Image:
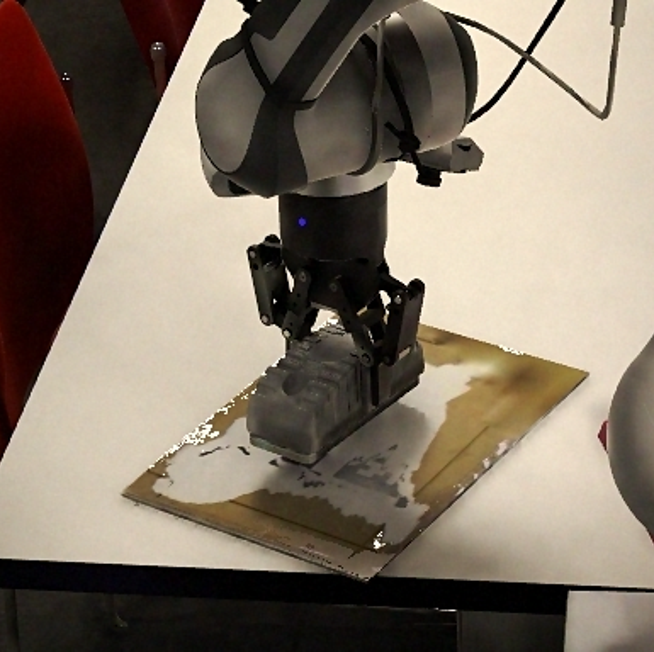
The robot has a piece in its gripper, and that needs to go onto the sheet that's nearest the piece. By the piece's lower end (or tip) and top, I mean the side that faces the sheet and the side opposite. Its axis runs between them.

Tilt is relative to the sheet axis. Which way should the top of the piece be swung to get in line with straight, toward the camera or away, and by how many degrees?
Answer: Toward the camera, 3°
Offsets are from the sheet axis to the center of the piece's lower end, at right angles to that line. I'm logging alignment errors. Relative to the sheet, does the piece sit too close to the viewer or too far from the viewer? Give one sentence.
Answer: It sits too close to the viewer.
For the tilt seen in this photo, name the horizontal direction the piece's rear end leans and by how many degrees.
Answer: Right, 2°
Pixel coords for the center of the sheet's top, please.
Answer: [359, 430]
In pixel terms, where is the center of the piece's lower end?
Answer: [335, 412]
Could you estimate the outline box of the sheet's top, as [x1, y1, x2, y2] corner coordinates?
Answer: [116, 299, 590, 583]
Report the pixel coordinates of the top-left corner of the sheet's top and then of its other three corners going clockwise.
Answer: [116, 493], [350, 299], [590, 372], [369, 583]
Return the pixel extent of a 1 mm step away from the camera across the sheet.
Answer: 0.8
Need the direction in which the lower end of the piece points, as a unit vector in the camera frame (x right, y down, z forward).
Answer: [0.02, 0.88, 0.48]
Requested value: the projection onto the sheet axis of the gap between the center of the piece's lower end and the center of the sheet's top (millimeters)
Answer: 19.5 mm
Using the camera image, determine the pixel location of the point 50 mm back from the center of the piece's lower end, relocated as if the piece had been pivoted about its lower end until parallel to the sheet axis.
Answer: [332, 353]
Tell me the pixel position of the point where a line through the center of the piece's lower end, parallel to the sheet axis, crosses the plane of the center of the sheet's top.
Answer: [337, 435]
